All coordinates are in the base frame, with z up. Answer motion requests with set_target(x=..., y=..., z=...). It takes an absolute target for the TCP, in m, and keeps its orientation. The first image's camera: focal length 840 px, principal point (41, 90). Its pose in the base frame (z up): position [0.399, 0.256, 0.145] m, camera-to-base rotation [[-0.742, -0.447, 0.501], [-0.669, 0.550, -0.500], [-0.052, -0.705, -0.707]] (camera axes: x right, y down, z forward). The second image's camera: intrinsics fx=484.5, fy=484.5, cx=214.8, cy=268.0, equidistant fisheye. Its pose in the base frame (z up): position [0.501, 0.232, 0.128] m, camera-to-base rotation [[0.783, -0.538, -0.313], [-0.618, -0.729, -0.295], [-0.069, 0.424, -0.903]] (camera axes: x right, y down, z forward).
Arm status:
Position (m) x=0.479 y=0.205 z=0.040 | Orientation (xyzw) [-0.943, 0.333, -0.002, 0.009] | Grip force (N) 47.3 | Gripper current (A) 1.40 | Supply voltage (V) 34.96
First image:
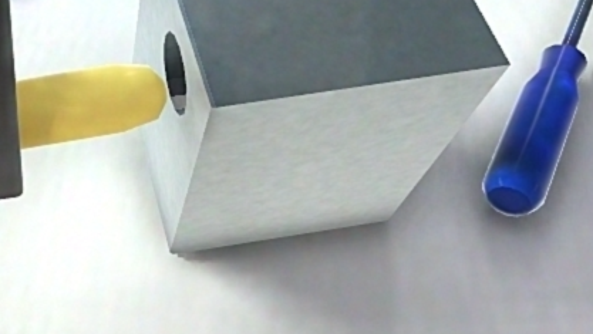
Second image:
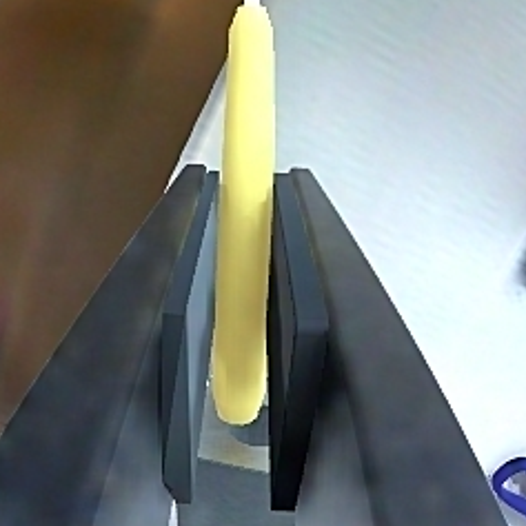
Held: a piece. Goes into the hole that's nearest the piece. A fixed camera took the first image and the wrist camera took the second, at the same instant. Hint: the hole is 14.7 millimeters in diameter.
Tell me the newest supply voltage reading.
34.96 V
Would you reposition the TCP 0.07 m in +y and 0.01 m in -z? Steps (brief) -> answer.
Now at x=0.479 y=0.205 z=0.040
Move by x=0.000 y=0.070 z=-0.010
x: 0.479 + 0.000 = 0.479
y: 0.205 + 0.070 = 0.275
z: 0.040 - 0.010 = 0.030
So: set_target(x=0.479, y=0.275, z=0.030)
